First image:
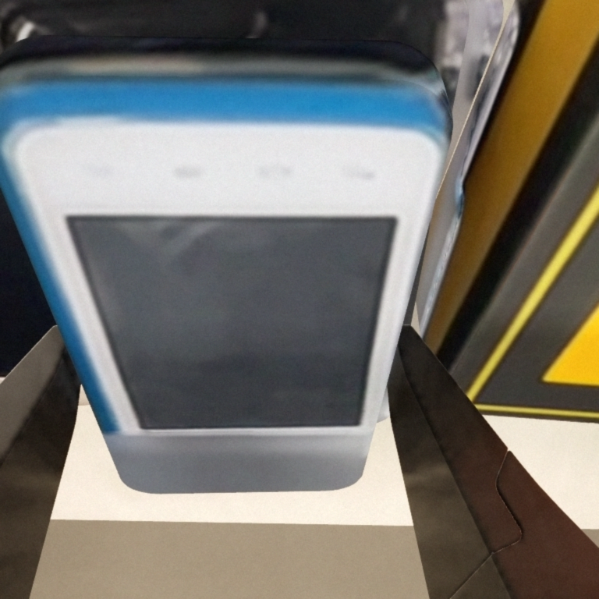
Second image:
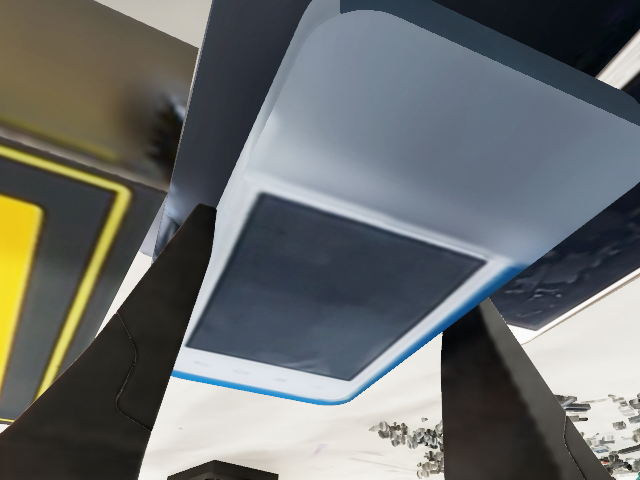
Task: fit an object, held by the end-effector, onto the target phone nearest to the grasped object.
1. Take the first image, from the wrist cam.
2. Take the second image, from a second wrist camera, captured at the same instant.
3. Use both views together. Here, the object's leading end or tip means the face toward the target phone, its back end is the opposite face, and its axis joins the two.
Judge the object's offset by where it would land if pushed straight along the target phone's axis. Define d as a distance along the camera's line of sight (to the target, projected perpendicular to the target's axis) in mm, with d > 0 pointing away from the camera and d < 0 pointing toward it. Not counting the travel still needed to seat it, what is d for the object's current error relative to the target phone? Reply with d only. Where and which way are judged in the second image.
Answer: 9.5
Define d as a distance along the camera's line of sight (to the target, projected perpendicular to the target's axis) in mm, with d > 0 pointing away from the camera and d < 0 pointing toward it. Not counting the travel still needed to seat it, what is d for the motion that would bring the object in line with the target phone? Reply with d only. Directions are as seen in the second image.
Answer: -9.5
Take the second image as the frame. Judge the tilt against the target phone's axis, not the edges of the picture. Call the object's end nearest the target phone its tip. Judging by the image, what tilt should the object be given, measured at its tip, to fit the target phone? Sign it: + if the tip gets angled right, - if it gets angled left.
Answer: -2°
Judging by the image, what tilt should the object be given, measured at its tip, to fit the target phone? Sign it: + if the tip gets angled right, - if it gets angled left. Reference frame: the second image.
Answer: -2°
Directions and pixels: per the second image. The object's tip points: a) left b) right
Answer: b
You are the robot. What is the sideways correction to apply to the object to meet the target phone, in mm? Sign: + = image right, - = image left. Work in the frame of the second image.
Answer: +1.7 mm
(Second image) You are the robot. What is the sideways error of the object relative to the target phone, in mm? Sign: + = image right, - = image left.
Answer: -1.7 mm
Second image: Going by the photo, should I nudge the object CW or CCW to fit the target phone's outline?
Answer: Nudge it 3° CCW.
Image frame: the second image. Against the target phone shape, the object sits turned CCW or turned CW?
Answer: CW
